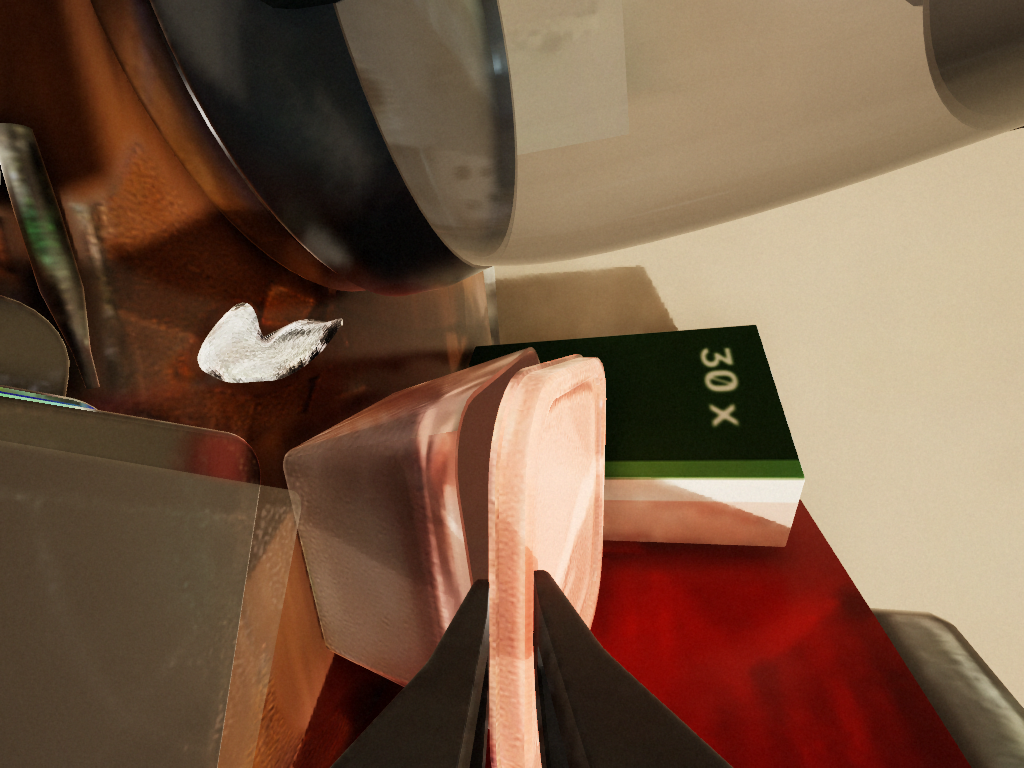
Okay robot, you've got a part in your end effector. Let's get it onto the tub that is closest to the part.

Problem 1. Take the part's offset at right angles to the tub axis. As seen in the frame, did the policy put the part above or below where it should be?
Below

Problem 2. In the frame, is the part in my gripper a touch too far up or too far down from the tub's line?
down

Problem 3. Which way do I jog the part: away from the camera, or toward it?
away

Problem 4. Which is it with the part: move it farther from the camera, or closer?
Move it farther from the camera, 2.4 mm.

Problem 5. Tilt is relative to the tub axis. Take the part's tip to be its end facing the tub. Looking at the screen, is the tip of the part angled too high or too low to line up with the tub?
Too high

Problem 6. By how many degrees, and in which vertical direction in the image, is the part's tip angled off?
6° up

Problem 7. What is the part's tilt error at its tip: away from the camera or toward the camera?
The tip is off by 2° away from the camera.
